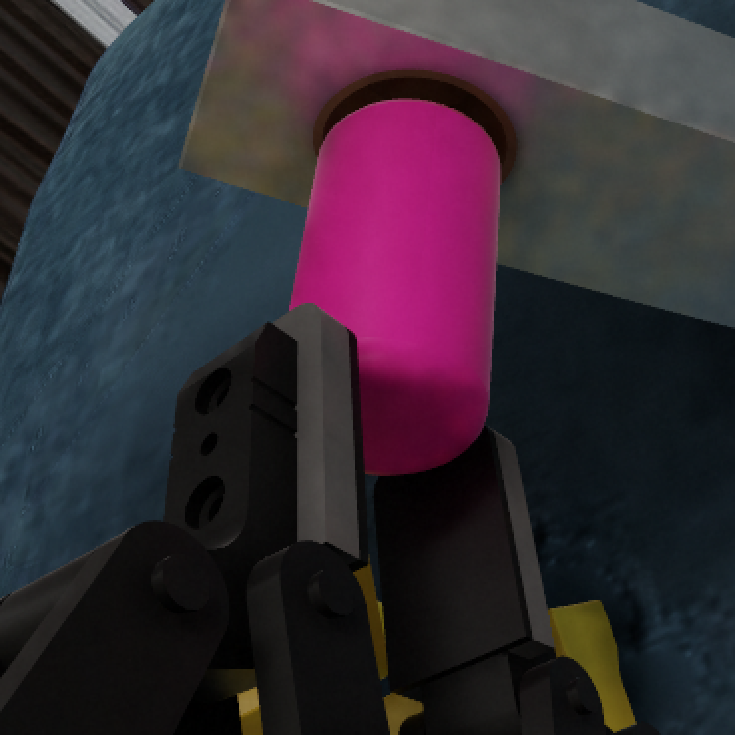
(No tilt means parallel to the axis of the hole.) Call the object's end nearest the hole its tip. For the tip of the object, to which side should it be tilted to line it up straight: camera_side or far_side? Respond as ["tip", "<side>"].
["tip", "camera_side"]
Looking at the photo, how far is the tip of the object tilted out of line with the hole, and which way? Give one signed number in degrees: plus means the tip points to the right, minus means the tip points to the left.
-2°
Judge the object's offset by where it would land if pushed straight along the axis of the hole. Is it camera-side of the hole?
Yes.
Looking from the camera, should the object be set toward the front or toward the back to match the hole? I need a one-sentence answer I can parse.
It should be set toward the back.
